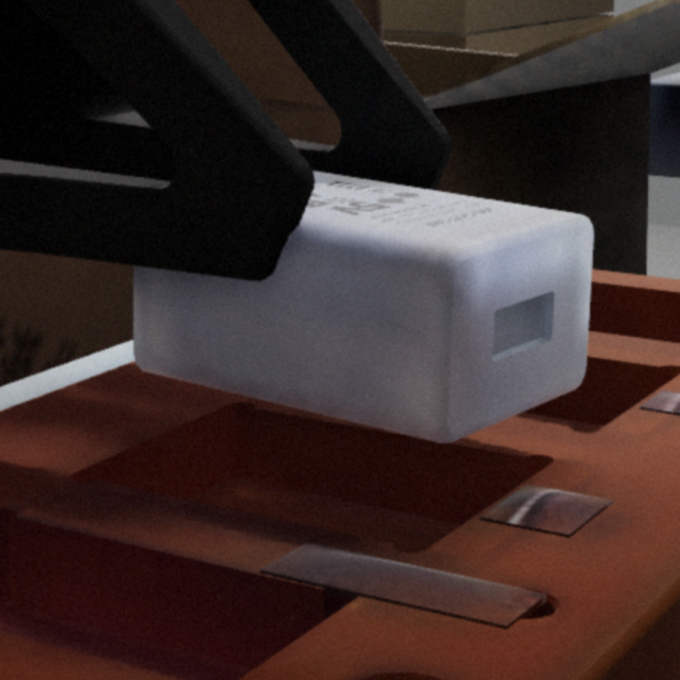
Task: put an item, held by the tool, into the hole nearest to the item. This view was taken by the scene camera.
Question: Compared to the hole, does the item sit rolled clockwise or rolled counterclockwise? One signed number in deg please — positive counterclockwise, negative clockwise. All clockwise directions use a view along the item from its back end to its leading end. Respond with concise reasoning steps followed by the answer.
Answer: Across its leading end, its midline runs from (221, 350) to (519, 417)
Matched to the hole, that would run from (207, 355) to (531, 411)
So it's rolled about 8° clockwise
So: -8
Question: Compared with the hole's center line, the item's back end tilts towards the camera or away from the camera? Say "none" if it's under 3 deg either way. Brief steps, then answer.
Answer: Leading end at (361, 382)
20 mm back along its center line: (364, 224)
If it were straight, that would be at (363, 224)
The difference has a component of 0.2 px towards the camera
At about 1.49 px/mm, that's 0.2 / 1.49 = 0.1 mm
Its back end leans asin(0.1 / 20) = 0° that way
So: none
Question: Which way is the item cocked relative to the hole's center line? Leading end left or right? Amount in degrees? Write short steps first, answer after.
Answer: Leading end at (361, 382)
20 mm back along its center line: (364, 224)
If it were straight, that would be at (363, 224)
The difference has a component of 1.1 px right
At about 8.17 px/mm, that's 1.1 / 8.17 = 0.1 mm
Its back end leans asin(0.1 / 20) = 0° that way
So: 0 deg
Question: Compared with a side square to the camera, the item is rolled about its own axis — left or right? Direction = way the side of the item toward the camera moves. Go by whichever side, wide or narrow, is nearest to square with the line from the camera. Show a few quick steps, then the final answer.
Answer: Across its leading end, its midline runs from (221, 350) to (519, 417)
Square to the camera, that would run from (178, 377) to (545, 386)
So it's rolled about 36° left
So: left
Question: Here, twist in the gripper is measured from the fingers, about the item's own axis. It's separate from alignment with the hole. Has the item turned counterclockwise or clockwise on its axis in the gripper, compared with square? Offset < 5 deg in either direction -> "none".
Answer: clockwise
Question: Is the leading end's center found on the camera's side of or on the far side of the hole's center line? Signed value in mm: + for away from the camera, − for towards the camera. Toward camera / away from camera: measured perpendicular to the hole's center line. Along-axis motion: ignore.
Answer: 8.9
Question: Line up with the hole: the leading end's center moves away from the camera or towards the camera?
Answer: towards
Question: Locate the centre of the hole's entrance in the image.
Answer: (316, 467)
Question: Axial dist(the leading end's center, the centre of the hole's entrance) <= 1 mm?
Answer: no
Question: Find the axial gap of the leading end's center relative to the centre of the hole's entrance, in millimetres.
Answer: 8.3
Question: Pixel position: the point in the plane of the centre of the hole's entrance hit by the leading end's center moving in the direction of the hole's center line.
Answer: (360, 446)
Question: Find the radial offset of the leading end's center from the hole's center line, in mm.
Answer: 10.4
